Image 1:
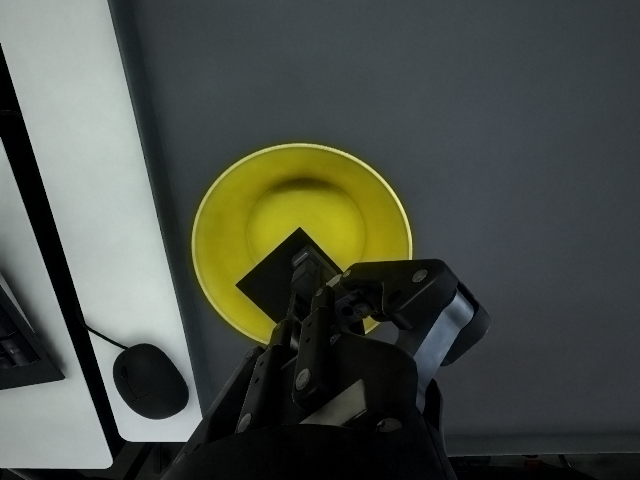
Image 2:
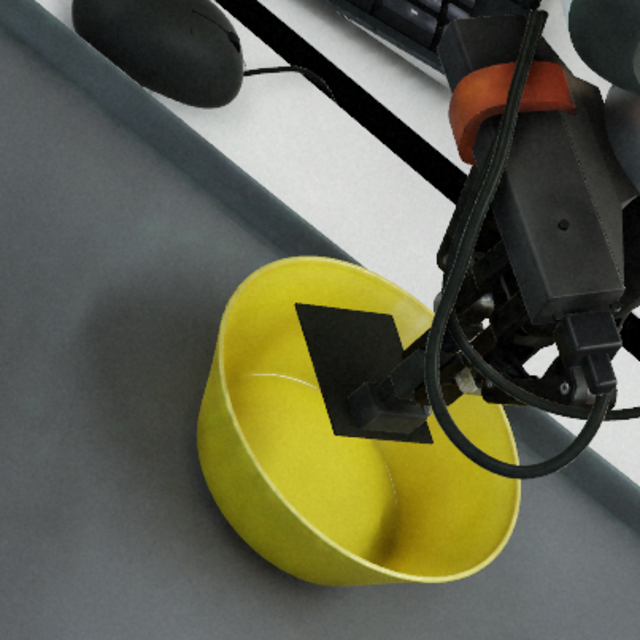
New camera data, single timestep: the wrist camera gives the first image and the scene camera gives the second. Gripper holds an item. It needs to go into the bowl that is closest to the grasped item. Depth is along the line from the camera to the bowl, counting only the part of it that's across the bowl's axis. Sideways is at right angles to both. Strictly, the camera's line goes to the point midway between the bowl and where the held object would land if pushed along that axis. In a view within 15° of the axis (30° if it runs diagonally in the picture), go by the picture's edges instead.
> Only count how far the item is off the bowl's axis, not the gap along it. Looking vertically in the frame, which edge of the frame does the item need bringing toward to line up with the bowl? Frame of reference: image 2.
The bottom edge
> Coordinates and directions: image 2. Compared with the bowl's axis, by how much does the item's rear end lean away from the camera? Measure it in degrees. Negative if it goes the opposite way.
0
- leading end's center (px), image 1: [293, 283]
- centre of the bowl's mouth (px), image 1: [301, 259]
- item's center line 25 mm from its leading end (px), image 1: [290, 298]
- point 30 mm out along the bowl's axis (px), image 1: [298, 274]
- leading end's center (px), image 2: [362, 374]
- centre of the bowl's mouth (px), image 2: [374, 413]
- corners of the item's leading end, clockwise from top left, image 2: [293, 304], [390, 316], [431, 444], [334, 436]
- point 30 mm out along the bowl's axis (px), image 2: [412, 382]
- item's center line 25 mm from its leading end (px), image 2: [395, 348]
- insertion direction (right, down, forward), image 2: [-0.59, 0.50, 0.64]
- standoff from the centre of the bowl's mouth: 9 mm
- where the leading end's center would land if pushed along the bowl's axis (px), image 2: [351, 384]
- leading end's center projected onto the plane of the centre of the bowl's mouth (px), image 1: [295, 278]
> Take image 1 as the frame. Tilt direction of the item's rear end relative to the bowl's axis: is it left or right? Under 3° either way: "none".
none
